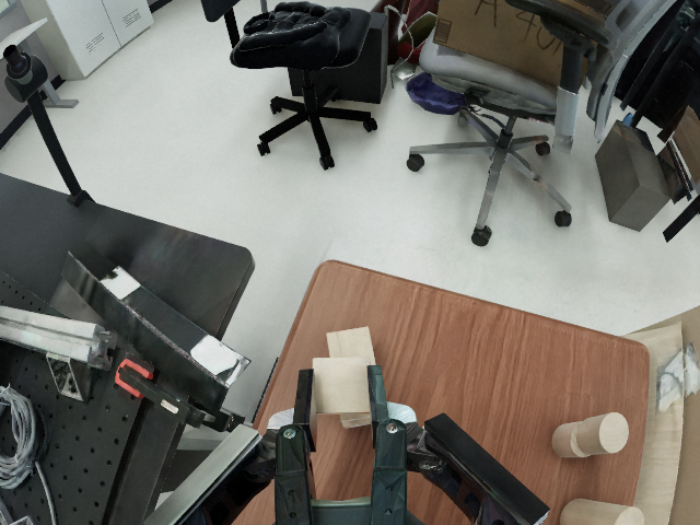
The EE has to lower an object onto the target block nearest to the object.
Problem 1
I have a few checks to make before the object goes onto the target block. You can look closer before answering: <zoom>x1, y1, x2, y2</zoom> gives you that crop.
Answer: <zoom>280, 330, 400, 450</zoom>
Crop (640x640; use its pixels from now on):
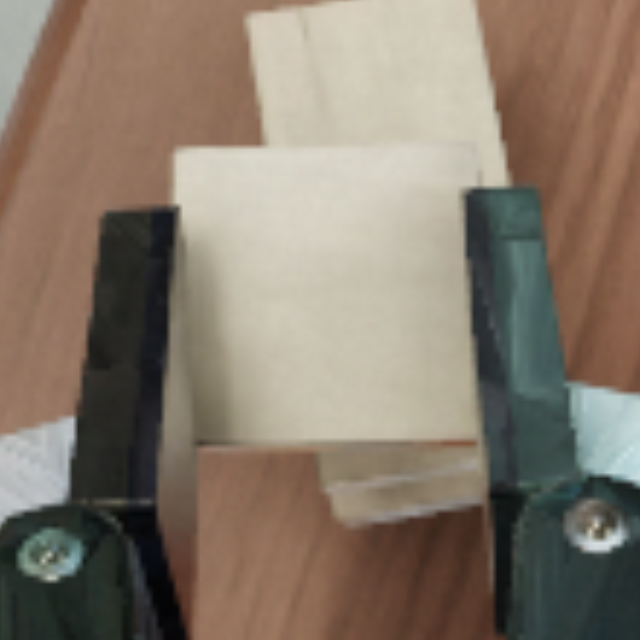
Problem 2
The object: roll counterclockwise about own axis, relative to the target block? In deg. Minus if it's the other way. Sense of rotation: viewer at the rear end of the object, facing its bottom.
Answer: -1
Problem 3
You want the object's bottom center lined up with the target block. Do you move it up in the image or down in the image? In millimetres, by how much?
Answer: 3.8 mm up
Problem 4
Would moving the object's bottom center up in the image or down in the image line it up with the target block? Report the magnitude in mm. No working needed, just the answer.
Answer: 3.8 mm up
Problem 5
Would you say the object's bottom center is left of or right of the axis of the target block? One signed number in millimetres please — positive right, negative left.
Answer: 0.9
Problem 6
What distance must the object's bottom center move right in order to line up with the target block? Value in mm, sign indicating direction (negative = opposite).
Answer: -0.9
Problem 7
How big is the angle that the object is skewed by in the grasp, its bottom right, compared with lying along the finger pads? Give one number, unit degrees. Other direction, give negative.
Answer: 0
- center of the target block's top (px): (330, 284)
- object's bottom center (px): (335, 311)
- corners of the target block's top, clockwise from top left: (189, 149), (462, 137), (479, 421), (194, 432)
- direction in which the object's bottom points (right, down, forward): [0.03, 0.47, 0.88]
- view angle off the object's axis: 8 deg
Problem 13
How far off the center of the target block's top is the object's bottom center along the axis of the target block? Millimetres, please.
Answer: Can't tell exactly from nearly end-on: probably 0 to 21 mm. A side view would settle it.
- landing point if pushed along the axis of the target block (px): (338, 319)
